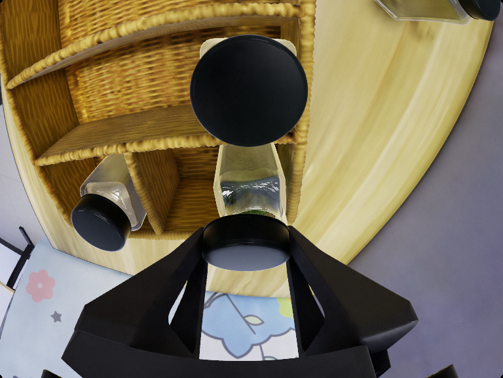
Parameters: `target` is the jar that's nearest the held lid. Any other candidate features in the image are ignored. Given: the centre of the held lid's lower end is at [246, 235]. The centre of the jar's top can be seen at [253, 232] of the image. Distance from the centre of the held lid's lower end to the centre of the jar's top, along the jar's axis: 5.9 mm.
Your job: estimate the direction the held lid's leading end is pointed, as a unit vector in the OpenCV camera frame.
[-0.02, -0.79, 0.61]
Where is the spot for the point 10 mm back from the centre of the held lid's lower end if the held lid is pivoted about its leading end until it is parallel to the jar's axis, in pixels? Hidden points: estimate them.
[246, 251]
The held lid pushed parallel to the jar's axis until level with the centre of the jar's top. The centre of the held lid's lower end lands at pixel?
[246, 226]
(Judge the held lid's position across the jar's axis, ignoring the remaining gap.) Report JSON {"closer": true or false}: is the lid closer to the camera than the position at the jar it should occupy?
{"closer": true}
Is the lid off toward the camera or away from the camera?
toward the camera
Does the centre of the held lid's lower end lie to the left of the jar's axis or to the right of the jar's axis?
left
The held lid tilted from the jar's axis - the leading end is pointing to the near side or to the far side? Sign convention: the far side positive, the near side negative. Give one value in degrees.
-15
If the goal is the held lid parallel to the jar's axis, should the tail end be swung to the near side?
yes
